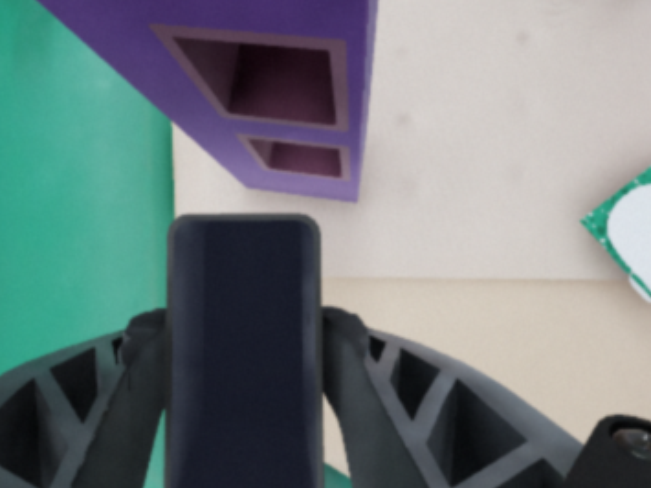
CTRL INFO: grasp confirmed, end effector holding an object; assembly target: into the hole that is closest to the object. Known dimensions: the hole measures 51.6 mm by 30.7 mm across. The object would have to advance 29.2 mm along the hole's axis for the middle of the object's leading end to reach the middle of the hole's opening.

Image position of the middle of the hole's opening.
(268, 88)
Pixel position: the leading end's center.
(249, 214)
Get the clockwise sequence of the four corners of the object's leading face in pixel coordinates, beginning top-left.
(172, 213), (315, 213), (301, 214), (204, 214)
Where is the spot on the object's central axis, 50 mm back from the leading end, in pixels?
(249, 442)
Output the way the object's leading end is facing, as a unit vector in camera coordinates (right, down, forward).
[0.00, -0.99, 0.10]
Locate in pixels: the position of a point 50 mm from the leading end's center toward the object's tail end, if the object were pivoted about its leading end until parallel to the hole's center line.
(211, 446)
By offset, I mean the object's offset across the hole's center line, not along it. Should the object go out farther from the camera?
No
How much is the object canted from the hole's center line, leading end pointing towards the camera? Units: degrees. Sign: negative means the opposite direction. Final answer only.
5
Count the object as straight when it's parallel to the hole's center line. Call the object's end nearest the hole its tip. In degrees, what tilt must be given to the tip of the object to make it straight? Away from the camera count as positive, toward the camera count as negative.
+5°
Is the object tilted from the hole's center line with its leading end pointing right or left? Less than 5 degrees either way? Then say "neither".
Left
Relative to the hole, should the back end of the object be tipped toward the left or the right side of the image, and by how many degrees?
Toward the left side, 9 degrees
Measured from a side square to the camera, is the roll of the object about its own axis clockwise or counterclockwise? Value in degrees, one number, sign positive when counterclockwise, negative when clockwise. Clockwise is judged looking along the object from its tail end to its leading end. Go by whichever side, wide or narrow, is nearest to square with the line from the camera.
2
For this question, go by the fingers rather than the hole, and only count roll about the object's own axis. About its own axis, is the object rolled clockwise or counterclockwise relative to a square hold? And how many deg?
Counterclockwise, 1 degree
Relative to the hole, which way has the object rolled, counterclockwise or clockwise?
Clockwise
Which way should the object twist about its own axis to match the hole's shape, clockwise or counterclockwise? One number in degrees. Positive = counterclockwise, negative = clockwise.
8
